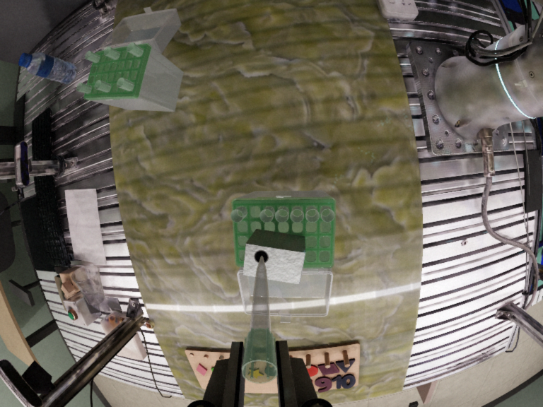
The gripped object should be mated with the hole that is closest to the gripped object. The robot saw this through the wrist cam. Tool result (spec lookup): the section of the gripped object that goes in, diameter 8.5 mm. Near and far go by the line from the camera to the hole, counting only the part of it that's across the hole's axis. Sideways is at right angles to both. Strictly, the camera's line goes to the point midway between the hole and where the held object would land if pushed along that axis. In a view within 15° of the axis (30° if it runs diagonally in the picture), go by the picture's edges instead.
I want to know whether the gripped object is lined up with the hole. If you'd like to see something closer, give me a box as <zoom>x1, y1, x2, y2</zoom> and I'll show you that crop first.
<zoom>210, 210, 310, 310</zoom>
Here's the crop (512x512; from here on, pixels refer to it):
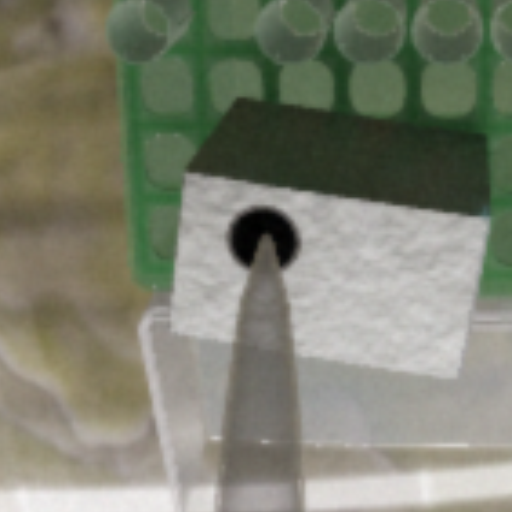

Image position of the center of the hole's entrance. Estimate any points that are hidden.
x=263, y=240

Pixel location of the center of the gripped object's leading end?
x=266, y=237

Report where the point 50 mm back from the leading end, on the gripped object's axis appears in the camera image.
x=263, y=343

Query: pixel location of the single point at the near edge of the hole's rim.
x=276, y=212

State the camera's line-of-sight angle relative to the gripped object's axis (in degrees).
19 degrees

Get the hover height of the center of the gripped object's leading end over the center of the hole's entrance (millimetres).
2.3 mm

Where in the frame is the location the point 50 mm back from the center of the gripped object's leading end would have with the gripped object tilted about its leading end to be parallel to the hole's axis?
x=215, y=350

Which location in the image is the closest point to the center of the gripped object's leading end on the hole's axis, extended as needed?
x=261, y=244

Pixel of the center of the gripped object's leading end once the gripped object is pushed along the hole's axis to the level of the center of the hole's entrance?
x=268, y=233

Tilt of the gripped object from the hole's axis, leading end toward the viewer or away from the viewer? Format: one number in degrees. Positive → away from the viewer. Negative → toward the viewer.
5

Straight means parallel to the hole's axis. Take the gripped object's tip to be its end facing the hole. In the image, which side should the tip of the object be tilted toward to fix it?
Right

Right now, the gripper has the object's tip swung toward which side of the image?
Left

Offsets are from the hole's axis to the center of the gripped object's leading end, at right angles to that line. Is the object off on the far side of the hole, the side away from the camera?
No

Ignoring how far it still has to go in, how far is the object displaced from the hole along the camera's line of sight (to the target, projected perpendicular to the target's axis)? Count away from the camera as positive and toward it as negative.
-1.7 mm
